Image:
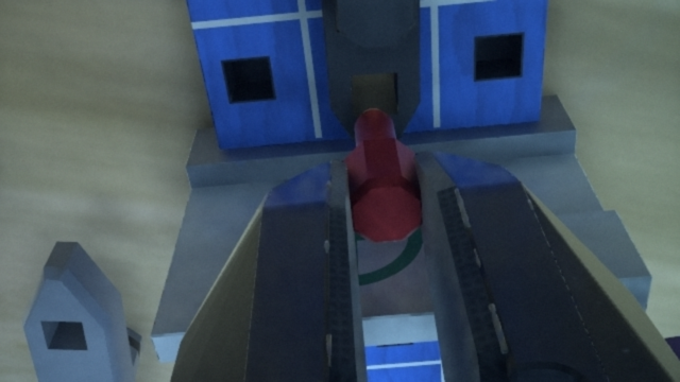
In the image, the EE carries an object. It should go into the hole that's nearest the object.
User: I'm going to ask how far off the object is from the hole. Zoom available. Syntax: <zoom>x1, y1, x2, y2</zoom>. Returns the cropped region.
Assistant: <zoom>250, 0, 500, 250</zoom>
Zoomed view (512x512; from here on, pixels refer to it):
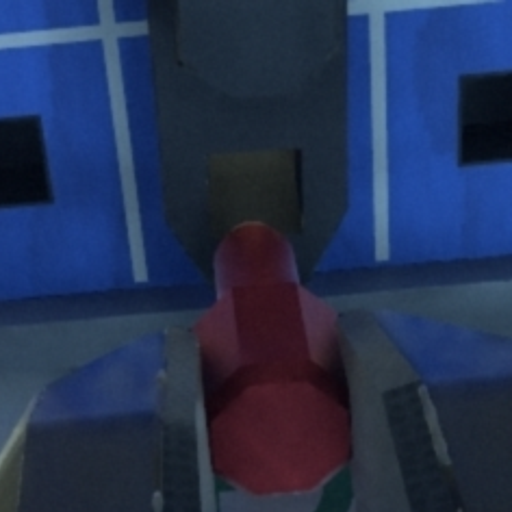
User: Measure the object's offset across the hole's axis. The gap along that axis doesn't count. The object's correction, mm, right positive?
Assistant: 0.7 mm
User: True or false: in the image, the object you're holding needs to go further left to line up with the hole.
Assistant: False
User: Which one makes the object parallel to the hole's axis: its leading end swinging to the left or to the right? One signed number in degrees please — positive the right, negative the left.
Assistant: +1
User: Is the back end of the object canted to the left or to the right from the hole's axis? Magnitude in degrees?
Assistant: Right, 1 degree
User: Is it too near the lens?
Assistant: No
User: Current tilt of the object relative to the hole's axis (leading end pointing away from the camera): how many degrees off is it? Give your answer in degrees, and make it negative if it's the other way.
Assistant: 0
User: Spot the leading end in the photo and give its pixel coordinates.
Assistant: (251, 242)
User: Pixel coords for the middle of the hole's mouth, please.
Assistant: (255, 194)
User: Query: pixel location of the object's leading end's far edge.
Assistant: (254, 270)
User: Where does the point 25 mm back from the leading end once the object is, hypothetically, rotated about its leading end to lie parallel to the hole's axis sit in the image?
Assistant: (269, 424)
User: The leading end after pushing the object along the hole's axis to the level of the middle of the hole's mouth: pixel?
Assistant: (250, 235)
